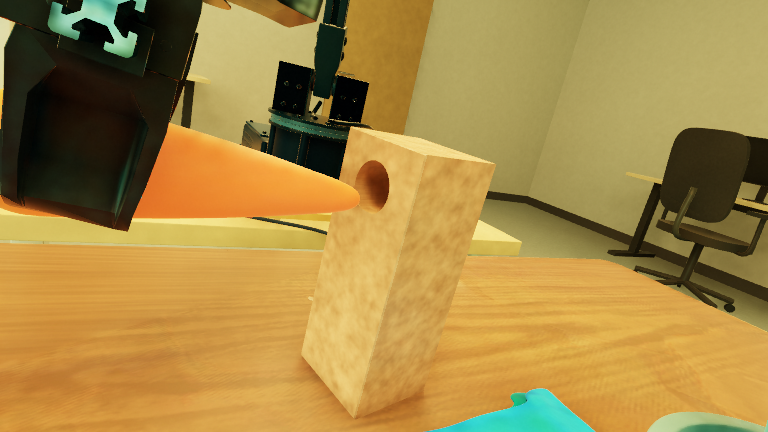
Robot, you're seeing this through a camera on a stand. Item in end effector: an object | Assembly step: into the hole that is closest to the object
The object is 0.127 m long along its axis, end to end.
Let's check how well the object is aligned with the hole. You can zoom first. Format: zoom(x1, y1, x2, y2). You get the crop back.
zoom(150, 70, 430, 350)
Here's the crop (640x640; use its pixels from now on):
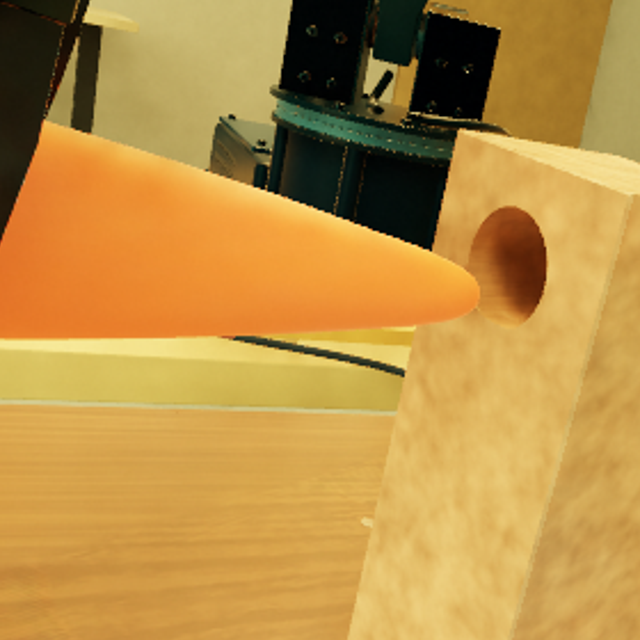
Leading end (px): [477, 296]
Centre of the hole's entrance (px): [505, 267]
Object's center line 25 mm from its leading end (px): [309, 273]
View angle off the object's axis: 64.4°
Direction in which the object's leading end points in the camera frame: [0.87, 0.10, 0.49]
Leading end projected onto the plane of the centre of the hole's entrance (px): [519, 297]
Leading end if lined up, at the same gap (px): [464, 265]
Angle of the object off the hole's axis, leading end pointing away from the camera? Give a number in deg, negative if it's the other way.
-12.9
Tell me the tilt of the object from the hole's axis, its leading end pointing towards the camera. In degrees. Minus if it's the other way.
12.9
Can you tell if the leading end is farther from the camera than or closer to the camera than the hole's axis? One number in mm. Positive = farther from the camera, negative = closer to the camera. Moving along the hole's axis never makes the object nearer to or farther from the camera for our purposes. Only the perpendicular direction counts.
-3
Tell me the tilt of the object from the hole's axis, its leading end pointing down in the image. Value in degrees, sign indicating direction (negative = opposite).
5.4
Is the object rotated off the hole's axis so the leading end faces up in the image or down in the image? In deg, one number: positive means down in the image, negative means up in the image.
5.4
